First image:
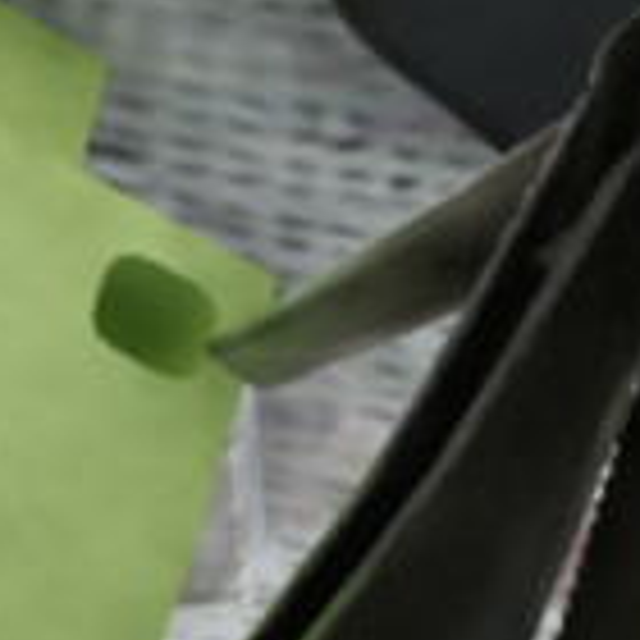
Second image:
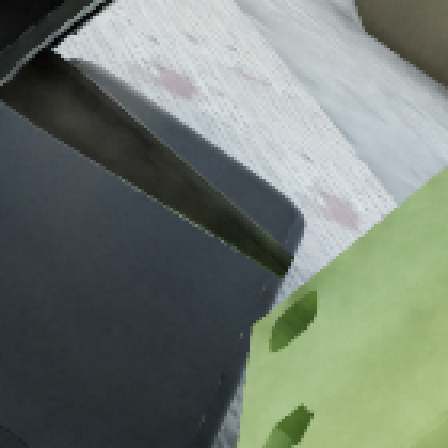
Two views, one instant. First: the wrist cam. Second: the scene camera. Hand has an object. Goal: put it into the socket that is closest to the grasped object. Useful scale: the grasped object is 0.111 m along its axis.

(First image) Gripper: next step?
Swing the object's rear end 14° closer to the camera, pivoting on its leading end. Move the object 5.3 mm up in the image and 1.4 mm closer to the camera. Then guide it straight in.
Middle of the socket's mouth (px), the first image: (156, 316)
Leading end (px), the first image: (238, 366)
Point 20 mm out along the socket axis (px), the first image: (326, 224)
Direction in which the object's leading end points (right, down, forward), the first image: [-0.78, 0.40, 0.47]
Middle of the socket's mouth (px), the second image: (293, 321)
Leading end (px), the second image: (288, 267)
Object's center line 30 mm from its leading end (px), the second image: (67, 105)
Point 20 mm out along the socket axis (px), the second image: (159, 194)
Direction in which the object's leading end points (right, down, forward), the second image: [0.80, 0.58, 0.14]
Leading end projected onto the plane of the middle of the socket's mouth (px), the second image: (309, 288)
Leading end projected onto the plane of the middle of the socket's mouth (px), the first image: (210, 379)
